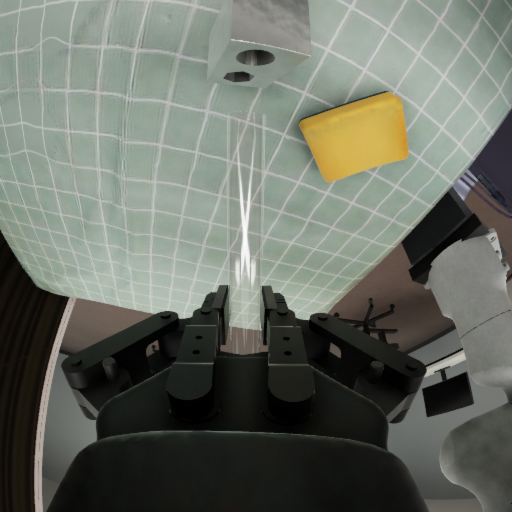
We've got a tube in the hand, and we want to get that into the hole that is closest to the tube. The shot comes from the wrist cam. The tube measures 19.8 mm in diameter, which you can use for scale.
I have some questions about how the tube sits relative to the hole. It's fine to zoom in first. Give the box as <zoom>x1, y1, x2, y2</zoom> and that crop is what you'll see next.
<zoom>70, 0, 370, 300</zoom>
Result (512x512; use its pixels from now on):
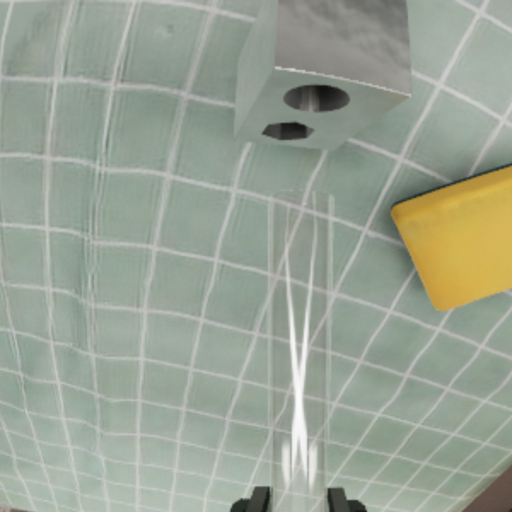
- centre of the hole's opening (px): (316, 99)
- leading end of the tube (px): (301, 196)
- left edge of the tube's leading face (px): (269, 196)
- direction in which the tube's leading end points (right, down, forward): [0.02, -0.94, -0.33]
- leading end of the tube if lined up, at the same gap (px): (315, 194)
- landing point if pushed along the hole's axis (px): (303, 101)
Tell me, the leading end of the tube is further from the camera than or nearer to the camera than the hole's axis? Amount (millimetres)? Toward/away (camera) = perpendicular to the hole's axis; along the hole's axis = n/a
2.2 mm further
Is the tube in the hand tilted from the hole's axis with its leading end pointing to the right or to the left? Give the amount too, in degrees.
0°
